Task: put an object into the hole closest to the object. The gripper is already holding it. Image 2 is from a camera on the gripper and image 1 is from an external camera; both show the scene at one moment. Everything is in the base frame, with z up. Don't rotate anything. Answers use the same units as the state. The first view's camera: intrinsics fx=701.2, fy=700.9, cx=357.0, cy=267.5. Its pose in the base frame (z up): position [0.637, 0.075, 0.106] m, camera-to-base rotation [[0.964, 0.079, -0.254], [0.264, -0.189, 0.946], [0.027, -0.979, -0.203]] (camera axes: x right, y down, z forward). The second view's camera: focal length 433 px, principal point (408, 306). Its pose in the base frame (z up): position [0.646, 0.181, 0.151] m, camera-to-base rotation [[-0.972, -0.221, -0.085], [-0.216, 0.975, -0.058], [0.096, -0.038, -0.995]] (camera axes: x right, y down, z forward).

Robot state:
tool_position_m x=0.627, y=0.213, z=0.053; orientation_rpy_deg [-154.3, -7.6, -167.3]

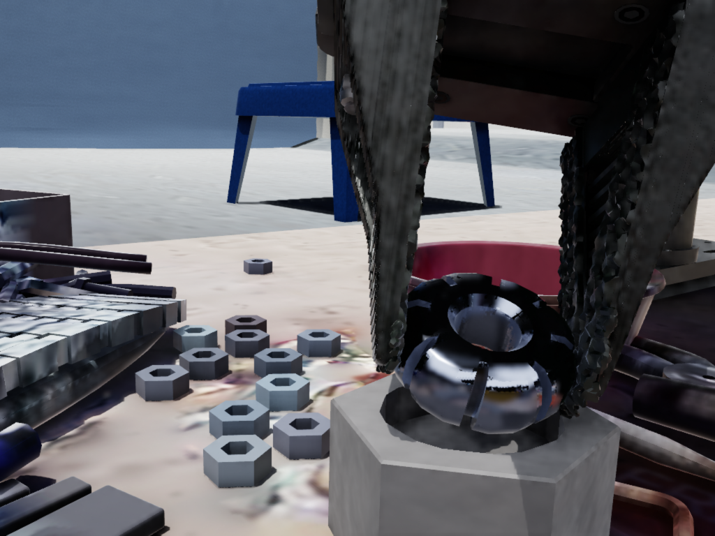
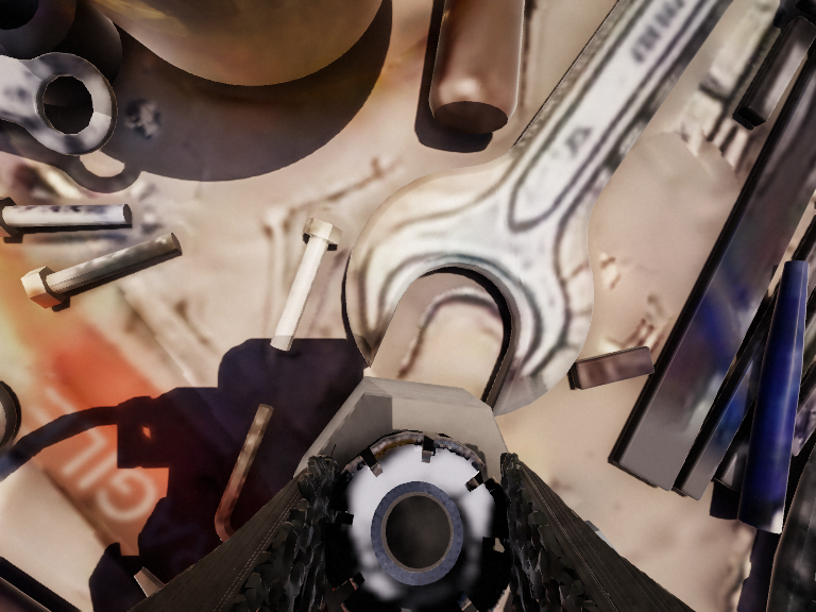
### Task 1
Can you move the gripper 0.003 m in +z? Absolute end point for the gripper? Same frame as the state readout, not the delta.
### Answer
x=0.627, y=0.213, z=0.056

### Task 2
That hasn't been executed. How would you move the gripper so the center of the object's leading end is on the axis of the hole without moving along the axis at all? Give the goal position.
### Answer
x=0.627, y=0.213, z=0.053
